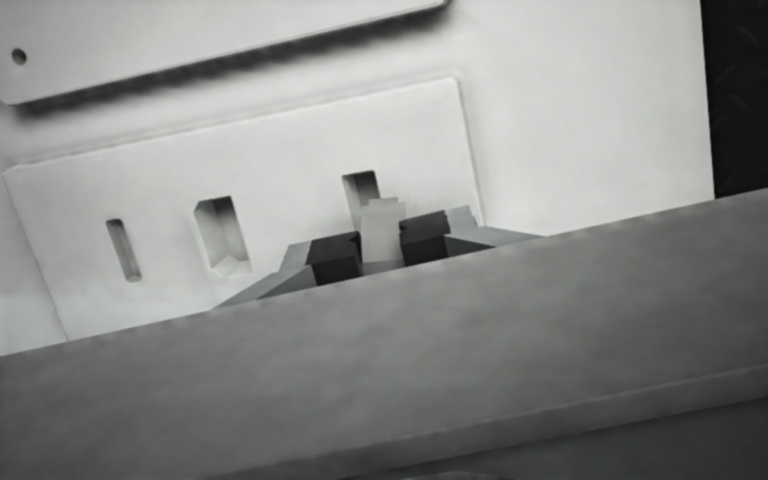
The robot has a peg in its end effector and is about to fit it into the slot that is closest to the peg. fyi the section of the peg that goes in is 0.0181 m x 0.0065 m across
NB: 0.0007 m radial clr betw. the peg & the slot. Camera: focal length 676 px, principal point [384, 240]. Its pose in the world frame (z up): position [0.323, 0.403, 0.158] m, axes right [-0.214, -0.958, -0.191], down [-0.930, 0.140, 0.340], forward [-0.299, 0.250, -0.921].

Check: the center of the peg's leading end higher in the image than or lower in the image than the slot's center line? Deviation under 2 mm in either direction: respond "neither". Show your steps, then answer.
Leading end at [387, 236], slot at [367, 216]
Gap along the axis ≈ 3.3 mm
Pushed straight in, it lands at [389, 231]
Its miss has a component of 14.1 px toward the bottom of the picture
Scale that way ≈ 4.11 px/mm
Offset = 14.1 / 4.11 = 3.4 mm
Answer: Lower
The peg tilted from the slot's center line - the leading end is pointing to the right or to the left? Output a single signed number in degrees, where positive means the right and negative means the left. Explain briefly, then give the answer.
Leading end at [387, 236]
10 mm back along its center line: [387, 253]
If it were straight, that would be at [378, 252]
The difference has a component of 9.0 px to the right
At about 4.64 px/mm, that's 9.0 / 4.64 = 1.9 mm
Its tail end leans asin(1.9 / 10) = 11° that way, so its leading end points to the left
Answer: -11
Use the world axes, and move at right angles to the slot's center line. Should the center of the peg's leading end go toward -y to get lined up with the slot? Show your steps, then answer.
Move to the right ≈ -5.3 mm, along [-0.22, -0.98, 0.00]
Move toward the bottom of the picture ≈ -3.4 mm, along [-0.98, 0.22, 0.00]
y: -5.3 × -0.98 + -3.4 × 0.22 = 4.4 mm
Answer: No
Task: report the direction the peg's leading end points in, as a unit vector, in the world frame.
[0.05, 0.19, -0.98]
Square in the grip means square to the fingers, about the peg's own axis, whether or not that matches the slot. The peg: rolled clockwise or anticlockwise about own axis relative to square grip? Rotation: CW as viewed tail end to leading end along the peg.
Clockwise
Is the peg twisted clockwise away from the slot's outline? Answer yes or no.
Yes
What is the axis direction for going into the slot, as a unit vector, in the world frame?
[0.00, 0.00, -1.00]
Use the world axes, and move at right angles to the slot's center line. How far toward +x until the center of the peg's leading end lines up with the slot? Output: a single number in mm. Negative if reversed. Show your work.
Move to the right ≈ -5.3 mm, along [-0.22, -0.98, 0.00]
Move toward the bottom of the picture ≈ -3.4 mm, along [-0.98, 0.22, 0.00]
x: -5.3 × -0.22 + -3.4 × -0.98 = 4.5 mm
Answer: 4.5
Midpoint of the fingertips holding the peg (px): [387, 256]
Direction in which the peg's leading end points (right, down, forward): [0.00, -0.35, 0.94]
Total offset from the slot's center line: 6.3 mm
